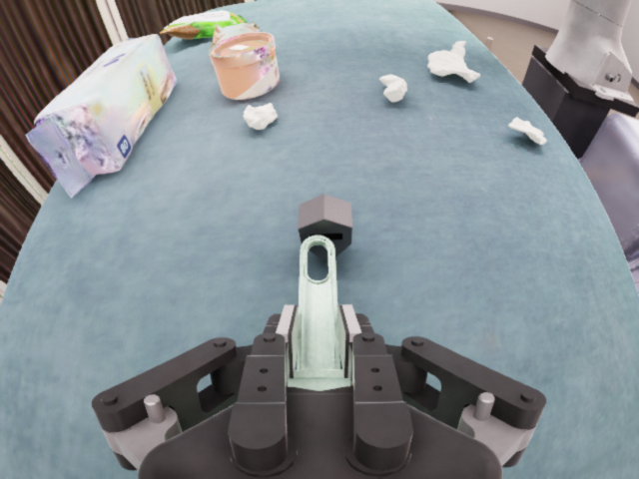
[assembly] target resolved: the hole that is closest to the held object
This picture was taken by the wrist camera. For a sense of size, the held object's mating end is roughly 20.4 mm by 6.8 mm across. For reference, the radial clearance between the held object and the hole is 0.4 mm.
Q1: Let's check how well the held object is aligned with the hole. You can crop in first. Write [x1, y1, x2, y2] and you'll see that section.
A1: [240, 230, 390, 380]
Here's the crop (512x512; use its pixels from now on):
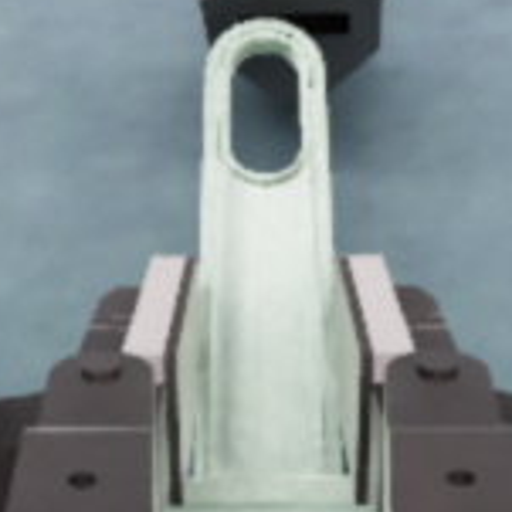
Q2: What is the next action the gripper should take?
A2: Tilt the held object's tail end 4 degrees towards the camera, pivoting on its leading end. Twist it 4 degrees counterclockwise, as seen from its tail end. Shift the held object 5.0 mm right and 5.7 mm away from the camera. Then push it straight in.
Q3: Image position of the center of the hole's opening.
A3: x=292, y=25
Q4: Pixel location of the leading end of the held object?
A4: x=264, y=26
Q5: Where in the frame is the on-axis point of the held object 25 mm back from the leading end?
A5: x=265, y=156
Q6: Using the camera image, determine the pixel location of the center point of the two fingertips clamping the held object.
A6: x=267, y=333
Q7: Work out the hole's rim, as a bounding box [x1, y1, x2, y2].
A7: [233, 12, 349, 37]
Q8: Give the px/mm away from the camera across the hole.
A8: 2.9
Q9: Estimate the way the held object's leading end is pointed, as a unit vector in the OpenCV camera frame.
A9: [-0.01, -0.88, 0.48]
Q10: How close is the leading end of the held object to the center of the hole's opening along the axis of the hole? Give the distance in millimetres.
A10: 3.9 mm
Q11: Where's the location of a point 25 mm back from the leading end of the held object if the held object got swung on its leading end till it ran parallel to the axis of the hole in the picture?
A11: x=262, y=152
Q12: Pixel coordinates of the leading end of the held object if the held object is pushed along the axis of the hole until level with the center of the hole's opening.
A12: x=265, y=7
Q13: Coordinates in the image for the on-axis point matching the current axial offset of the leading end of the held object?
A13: x=292, y=43
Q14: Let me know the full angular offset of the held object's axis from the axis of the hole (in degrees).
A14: 4
